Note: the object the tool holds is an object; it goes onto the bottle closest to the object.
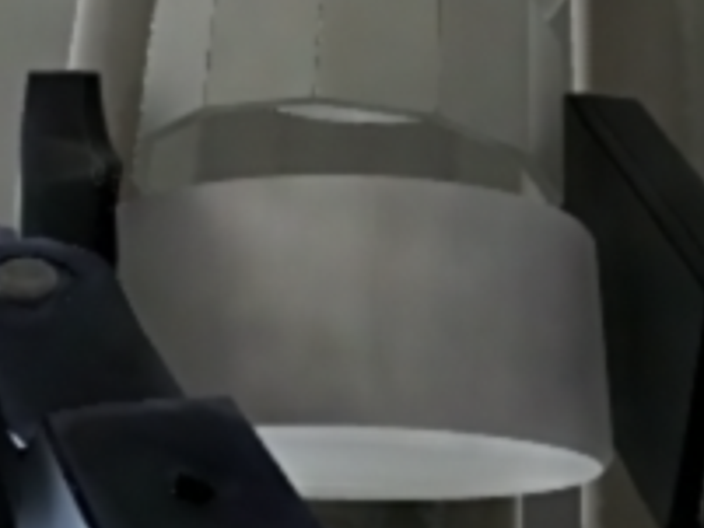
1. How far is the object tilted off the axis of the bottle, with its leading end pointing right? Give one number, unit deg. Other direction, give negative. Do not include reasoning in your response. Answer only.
-6

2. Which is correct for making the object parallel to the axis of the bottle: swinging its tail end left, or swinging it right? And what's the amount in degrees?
6° left
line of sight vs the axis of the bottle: 68°
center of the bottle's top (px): (340, 193)
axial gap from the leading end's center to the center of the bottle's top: 5 mm
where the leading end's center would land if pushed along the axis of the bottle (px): (335, 192)

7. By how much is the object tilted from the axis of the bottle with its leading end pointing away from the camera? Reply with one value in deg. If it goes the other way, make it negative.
-6
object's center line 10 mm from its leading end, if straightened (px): (325, 357)
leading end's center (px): (332, 245)
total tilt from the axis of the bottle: 8°
